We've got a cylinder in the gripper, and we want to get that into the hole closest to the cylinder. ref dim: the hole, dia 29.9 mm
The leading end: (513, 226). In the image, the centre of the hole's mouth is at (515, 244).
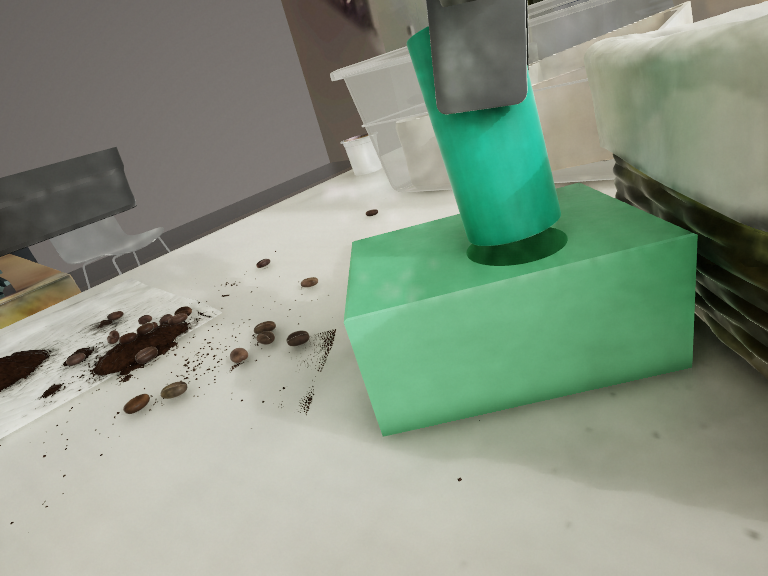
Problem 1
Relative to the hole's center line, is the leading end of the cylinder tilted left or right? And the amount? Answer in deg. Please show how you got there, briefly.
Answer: Leading end at (513, 226)
30 mm back along its center line: (487, 131)
If it were straight, that would be at (499, 128)
The difference has a component of 12.6 px left
At about 3.64 px/mm, that's 12.6 / 3.64 = 3.5 mm
Its tail end leans asin(3.5 / 30) = 7° that way, so its leading end points right
=> right, 7°

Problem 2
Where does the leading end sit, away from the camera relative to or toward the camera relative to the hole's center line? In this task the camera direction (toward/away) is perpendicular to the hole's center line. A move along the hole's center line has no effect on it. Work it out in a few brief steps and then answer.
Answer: Leading end at (513, 226), hole at (515, 244)
Gap along the axis ≈ 3.9 mm
Pushed straight in, it lands at (514, 238)
Its miss has a component of 6.1 px away from the camera
Scale that way ≈ 1.19 px/mm
Offset = 6.1 / 1.19 = 5.1 mm
=> away

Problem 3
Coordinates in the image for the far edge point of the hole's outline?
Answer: (512, 227)

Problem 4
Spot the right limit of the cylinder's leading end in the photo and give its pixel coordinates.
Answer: (561, 213)

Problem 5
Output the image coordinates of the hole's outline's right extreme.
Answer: (567, 236)

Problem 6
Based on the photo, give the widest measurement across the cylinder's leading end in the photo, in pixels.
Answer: 97 px

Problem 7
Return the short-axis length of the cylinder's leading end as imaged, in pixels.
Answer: 28 px

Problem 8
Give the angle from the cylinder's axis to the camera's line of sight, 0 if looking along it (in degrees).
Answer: 72°

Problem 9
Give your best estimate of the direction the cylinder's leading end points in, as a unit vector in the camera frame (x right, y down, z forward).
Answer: [0.35, 0.87, 0.34]
